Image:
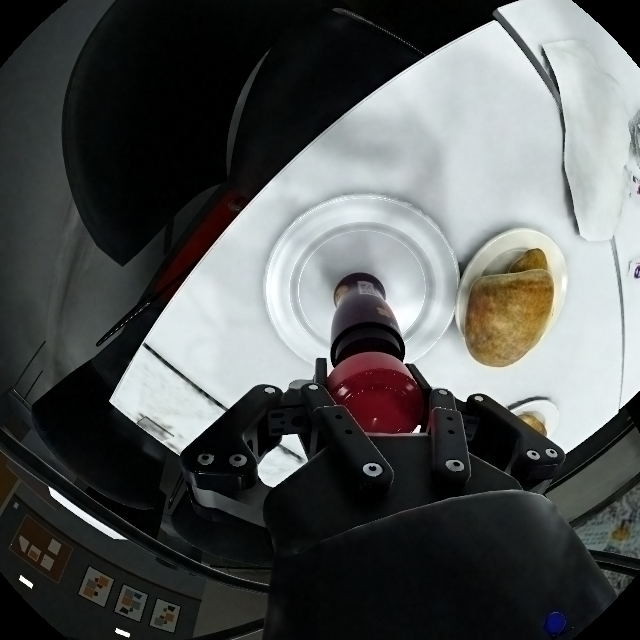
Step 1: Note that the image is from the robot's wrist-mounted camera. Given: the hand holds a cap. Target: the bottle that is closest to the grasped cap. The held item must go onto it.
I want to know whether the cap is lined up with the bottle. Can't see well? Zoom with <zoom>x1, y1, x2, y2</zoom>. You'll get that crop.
<zoom>300, 290, 470, 460</zoom>
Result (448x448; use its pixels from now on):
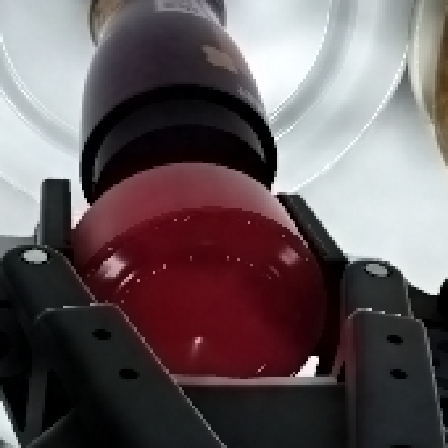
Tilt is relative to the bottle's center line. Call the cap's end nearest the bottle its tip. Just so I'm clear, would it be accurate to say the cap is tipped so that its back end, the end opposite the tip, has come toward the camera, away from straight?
Yes
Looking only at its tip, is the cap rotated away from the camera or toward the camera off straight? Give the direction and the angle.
Away from the camera, 12°
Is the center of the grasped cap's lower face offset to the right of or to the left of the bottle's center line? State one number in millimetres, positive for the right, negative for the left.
-2.1
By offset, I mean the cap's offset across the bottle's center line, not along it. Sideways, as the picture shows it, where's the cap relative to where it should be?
Too far left
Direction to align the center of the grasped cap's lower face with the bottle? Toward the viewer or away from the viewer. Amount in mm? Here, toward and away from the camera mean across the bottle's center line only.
0.0 mm
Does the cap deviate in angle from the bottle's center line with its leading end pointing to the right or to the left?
left
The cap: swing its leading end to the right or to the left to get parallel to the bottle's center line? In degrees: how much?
right, 5°
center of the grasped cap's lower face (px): [181, 271]
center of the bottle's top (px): [183, 200]
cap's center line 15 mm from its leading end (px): [192, 311]
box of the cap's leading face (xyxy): [62, 161, 296, 365]
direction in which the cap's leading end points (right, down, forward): [0.02, -0.27, 0.96]
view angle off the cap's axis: 32°
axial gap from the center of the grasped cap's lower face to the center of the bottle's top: 23.7 mm
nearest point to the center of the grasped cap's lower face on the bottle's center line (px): [192, 270]
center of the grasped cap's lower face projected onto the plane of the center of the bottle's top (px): [174, 201]
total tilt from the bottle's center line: 13°
